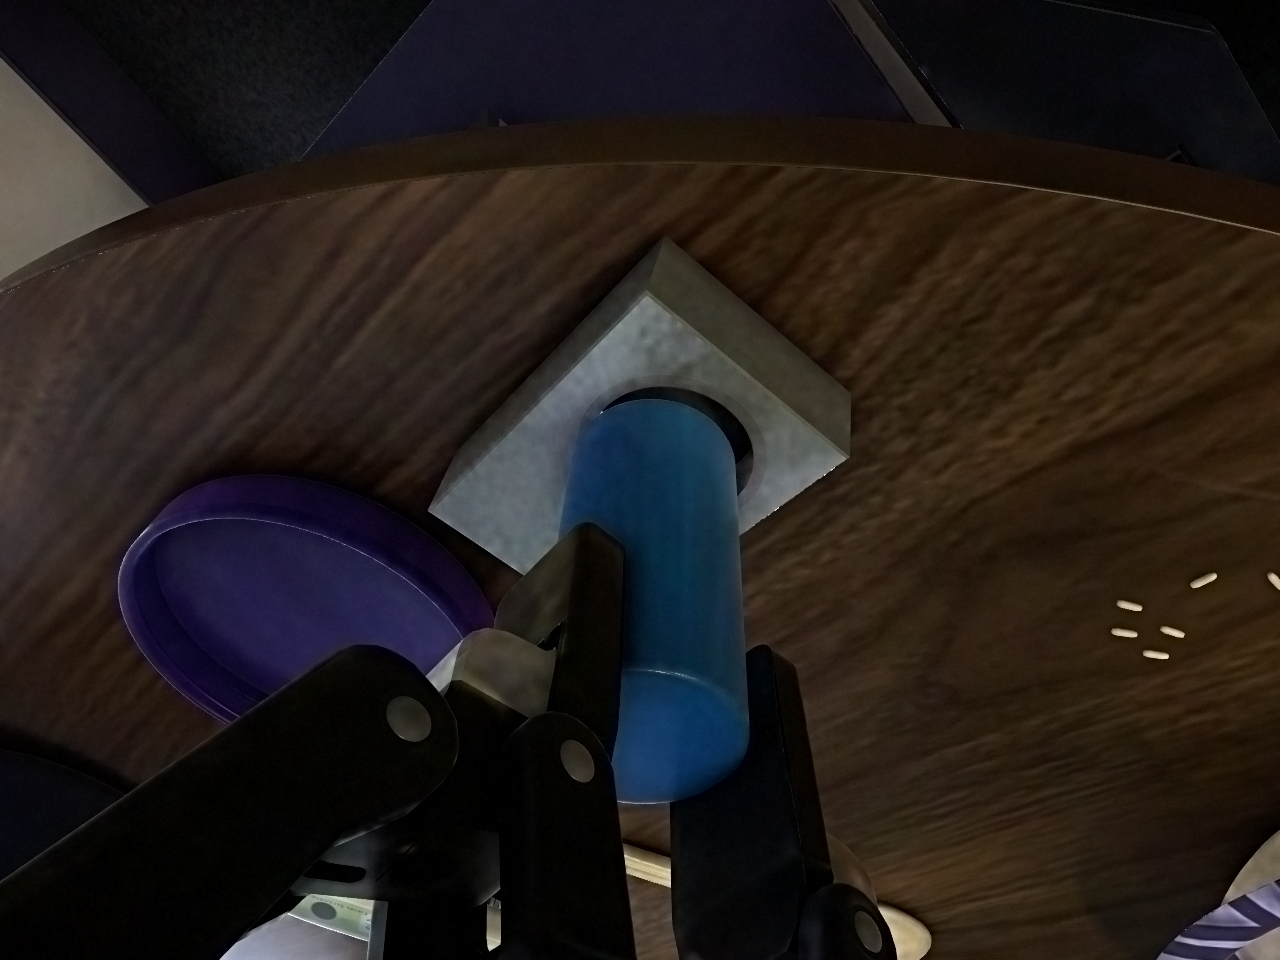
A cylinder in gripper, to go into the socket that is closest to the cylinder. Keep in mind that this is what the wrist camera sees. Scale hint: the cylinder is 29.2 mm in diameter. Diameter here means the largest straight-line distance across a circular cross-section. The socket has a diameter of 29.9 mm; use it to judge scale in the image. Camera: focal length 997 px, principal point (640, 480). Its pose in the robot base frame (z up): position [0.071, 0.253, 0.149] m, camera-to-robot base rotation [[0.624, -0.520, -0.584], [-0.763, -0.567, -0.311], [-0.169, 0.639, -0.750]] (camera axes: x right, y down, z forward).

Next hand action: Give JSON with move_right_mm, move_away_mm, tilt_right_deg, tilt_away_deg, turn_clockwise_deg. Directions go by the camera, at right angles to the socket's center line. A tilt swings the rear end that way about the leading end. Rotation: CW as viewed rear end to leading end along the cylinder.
{"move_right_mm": 2.7, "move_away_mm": -0.1, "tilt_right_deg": -7, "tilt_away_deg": 4, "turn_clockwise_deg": 0}
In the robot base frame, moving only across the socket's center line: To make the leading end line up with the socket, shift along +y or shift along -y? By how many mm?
2.3 mm -y
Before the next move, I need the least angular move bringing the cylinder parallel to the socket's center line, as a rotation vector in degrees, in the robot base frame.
[-4, -7, 0]
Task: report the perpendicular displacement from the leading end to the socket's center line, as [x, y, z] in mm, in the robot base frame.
[1.4, -2.3, 0.0]
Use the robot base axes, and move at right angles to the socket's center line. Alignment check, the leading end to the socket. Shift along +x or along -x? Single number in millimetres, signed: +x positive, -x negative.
1.4
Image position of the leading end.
(652, 465)
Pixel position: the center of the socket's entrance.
(670, 454)
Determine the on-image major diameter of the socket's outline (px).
165
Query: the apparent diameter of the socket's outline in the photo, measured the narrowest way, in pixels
127
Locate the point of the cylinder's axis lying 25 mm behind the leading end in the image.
(647, 560)
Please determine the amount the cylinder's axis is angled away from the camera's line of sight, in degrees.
37
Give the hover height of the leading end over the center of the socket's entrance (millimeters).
3.9
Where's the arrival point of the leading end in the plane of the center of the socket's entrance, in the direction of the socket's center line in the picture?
(656, 451)
